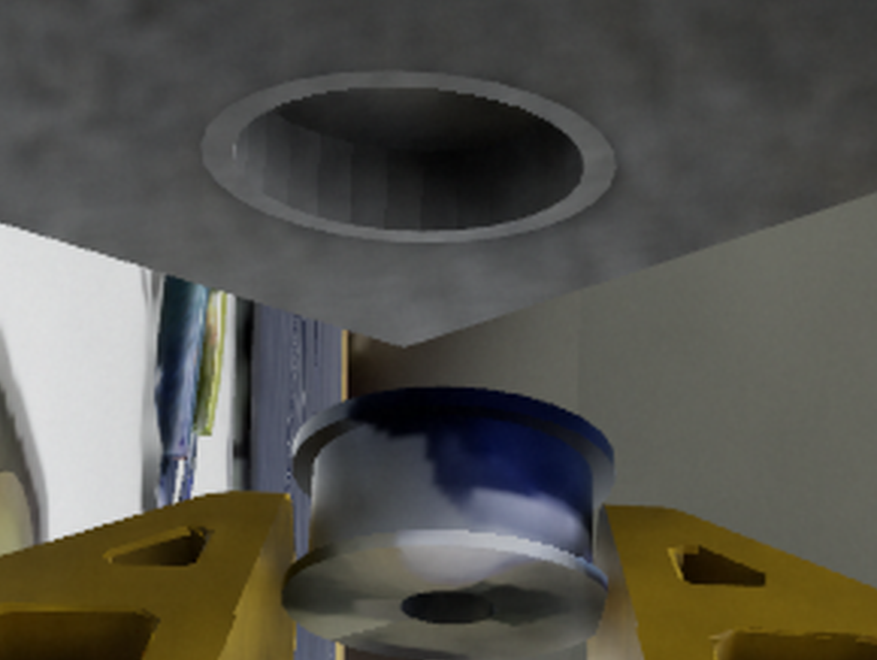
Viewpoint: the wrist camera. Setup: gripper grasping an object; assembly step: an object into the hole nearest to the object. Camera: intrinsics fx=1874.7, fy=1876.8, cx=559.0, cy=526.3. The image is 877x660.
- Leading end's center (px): x=454, y=459
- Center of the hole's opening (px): x=410, y=165
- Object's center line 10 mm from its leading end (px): x=449, y=597
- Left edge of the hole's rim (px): x=233, y=158
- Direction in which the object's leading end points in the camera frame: [0.01, -0.92, 0.39]
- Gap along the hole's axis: 19.3 mm
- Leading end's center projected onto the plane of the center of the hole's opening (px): x=460, y=194
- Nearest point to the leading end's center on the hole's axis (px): x=402, y=440
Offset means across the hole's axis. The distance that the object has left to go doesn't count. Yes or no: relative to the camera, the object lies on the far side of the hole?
Yes
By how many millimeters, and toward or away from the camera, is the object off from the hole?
4.7 mm away from the camera.
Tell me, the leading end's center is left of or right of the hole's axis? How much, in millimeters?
3.5 mm right
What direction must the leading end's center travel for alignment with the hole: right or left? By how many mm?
3.5 mm left
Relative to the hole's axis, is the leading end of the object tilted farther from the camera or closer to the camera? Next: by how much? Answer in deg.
10° farther
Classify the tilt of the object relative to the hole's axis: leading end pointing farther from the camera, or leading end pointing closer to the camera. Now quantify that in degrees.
10° farther
